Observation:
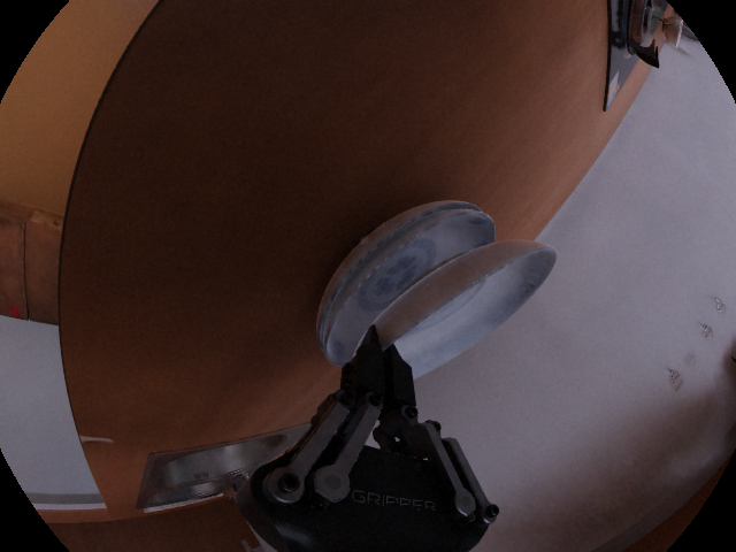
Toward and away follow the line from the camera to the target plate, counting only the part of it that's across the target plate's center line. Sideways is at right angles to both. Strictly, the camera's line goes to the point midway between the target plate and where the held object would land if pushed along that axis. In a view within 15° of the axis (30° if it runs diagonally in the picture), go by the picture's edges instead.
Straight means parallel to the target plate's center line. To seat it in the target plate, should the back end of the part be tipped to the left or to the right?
right
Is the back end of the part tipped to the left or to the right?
left
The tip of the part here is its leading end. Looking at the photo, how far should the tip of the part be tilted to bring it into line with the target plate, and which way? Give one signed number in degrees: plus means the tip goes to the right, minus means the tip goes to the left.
-7.7°
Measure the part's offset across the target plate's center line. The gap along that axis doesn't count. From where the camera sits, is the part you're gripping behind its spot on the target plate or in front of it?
In front
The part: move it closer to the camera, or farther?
Farther
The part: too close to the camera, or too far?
Too close
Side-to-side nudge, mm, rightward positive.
-13.7 mm
